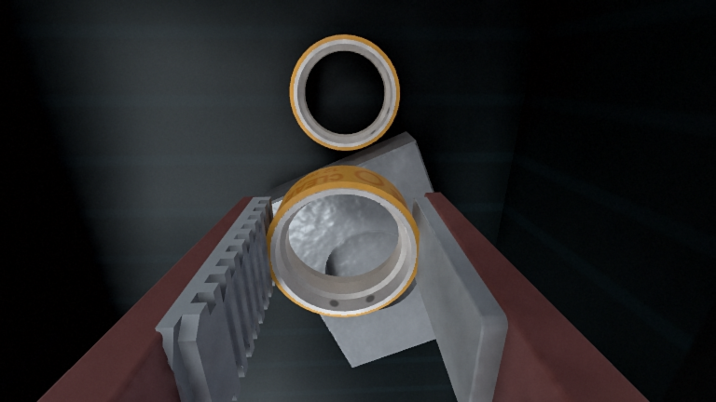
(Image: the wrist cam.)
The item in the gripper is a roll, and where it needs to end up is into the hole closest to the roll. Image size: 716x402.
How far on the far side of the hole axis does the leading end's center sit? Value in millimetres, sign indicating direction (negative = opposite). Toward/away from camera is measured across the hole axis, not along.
-33
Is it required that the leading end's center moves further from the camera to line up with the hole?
Yes
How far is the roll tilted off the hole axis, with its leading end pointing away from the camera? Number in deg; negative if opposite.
+0.3
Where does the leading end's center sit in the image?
(344, 228)
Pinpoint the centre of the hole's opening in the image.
(372, 272)
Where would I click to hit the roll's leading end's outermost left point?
(277, 235)
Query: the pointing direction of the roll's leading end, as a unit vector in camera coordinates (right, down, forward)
[-0.04, -0.38, 0.93]
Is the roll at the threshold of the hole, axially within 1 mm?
No
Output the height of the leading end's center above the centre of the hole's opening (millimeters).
26 mm
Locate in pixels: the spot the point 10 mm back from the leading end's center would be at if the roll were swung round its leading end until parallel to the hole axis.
(344, 249)
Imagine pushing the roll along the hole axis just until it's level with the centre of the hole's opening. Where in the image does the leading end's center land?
(343, 192)
